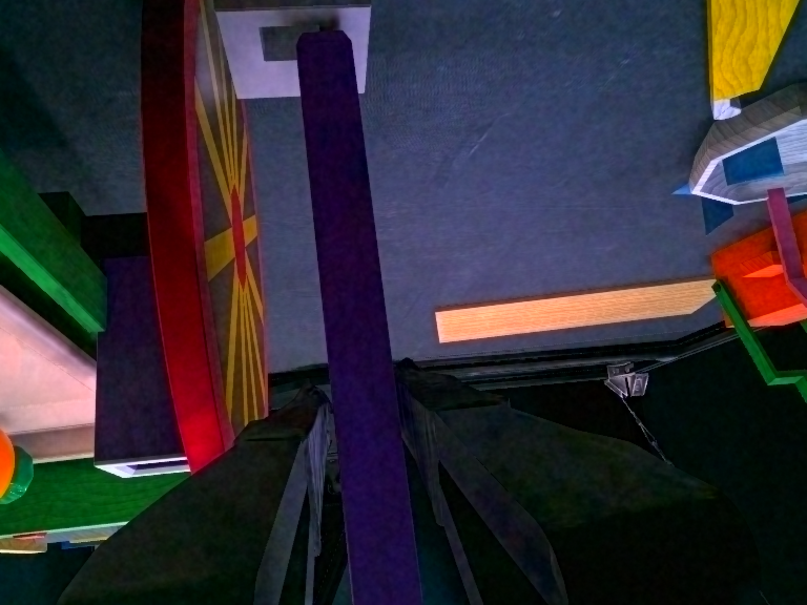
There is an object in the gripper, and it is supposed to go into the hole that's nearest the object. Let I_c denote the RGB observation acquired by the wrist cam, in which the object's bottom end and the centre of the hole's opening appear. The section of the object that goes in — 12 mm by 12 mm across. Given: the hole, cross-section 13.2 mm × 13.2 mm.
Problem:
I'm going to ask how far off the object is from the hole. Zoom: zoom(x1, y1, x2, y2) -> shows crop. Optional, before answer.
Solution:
zoom(180, 0, 450, 270)
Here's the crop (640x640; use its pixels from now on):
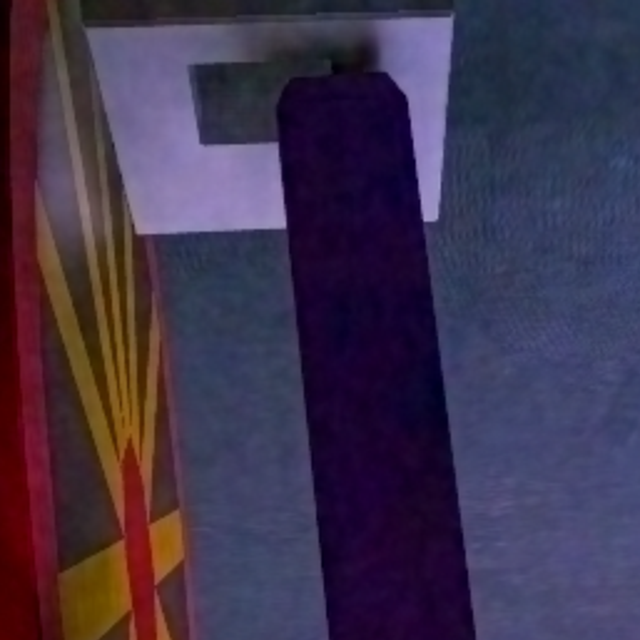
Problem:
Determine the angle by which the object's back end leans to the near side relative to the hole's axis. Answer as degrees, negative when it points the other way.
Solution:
+2
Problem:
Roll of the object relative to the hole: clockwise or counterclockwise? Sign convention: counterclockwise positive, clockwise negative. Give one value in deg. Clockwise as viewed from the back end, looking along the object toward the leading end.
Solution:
+1
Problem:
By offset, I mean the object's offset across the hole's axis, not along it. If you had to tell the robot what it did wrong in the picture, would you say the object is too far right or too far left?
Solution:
I'd say it's too far right.
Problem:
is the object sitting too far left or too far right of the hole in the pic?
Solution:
too far right
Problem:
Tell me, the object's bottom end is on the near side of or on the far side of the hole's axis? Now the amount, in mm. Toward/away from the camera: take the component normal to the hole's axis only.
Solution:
near side, 4 mm
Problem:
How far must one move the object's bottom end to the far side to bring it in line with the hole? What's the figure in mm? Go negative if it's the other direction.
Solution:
+4
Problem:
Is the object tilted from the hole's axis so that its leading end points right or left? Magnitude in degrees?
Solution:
left, 1°
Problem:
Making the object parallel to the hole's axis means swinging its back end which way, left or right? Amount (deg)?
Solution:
left, 1°
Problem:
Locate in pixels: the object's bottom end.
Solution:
(339, 103)
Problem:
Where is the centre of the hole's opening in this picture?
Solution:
(263, 104)
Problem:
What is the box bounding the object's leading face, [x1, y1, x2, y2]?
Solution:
[281, 64, 393, 139]
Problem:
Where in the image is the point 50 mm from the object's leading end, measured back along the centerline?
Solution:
(396, 603)
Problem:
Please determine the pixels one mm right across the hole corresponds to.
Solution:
10.5
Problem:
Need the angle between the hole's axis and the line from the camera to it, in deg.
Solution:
56°
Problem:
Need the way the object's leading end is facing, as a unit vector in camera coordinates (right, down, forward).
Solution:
[-0.13, -0.96, 0.27]
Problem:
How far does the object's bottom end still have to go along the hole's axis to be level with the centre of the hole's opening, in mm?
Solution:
3 mm
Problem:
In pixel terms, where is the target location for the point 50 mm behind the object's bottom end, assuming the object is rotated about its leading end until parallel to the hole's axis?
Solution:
(383, 610)
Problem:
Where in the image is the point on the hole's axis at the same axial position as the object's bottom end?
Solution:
(265, 130)
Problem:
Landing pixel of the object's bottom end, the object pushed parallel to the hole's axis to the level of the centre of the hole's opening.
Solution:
(336, 75)
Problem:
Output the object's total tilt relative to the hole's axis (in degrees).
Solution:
2°
